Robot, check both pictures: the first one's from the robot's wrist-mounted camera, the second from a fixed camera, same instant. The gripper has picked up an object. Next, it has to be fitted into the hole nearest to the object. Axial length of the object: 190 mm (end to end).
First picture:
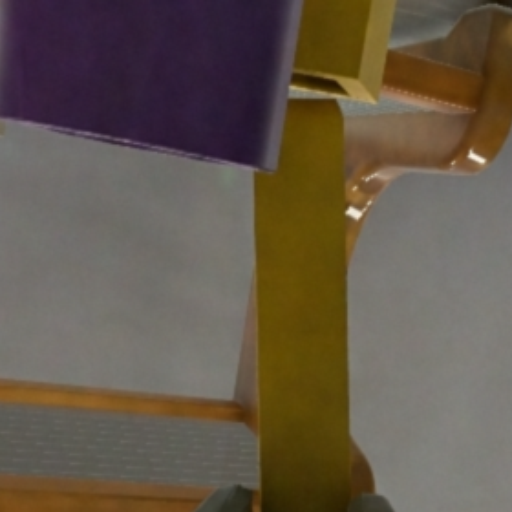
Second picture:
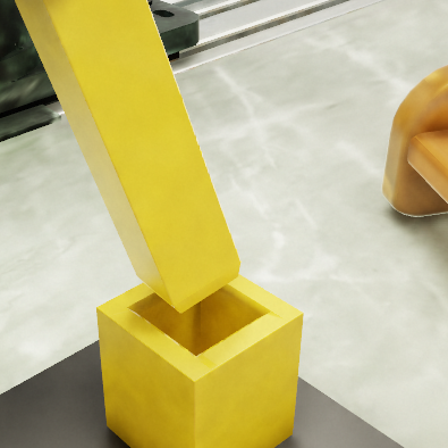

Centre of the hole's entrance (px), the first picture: [289, 78]
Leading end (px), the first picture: [296, 110]
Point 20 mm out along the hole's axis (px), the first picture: [268, 206]
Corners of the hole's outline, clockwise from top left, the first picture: [223, 60], [332, 79], [348, 95], [250, 78]
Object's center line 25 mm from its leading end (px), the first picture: [299, 266]
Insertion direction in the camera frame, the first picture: [0.18, -0.96, -0.23]
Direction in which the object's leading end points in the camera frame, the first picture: [-0.02, -1.00, 0.00]
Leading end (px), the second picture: [193, 282]
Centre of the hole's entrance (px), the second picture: [198, 309]
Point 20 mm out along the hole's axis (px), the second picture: [198, 212]
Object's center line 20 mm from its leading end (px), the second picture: [154, 187]
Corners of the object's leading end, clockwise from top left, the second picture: [145, 288], [204, 251], [243, 276], [180, 317]
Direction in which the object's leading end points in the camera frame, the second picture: [0.36, 0.79, 0.50]
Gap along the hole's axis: 4.5 mm
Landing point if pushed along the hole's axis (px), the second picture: [193, 303]
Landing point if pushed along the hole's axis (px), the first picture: [301, 81]

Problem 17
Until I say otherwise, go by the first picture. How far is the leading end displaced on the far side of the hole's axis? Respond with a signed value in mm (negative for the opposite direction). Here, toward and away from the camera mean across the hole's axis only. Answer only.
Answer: 0.1

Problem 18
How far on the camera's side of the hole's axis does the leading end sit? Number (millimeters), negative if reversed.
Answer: -0.1

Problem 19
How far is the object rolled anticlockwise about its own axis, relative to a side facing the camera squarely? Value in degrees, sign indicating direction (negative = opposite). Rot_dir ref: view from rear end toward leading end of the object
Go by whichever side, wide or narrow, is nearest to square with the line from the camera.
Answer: -1

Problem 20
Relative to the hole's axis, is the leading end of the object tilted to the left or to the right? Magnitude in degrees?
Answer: Left, 10 degrees

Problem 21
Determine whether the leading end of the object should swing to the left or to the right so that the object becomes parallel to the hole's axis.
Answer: Right

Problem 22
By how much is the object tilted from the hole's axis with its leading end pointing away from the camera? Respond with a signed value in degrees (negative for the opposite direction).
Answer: 15

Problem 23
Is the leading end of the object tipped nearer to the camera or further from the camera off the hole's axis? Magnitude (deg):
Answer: Further, 15 degrees

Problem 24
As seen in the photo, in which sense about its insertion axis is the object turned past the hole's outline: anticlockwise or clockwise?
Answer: clockwise

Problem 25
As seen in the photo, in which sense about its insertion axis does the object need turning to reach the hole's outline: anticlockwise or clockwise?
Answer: anticlockwise

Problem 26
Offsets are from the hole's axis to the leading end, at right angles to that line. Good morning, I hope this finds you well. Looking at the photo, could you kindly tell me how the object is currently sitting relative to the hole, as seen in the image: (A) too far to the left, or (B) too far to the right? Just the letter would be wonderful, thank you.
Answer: B

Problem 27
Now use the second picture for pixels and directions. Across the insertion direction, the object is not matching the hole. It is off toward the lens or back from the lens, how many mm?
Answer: Back from the lens, 1.8 mm.

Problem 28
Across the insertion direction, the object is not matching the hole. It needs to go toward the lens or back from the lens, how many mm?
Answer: Toward the lens, 1.8 mm.
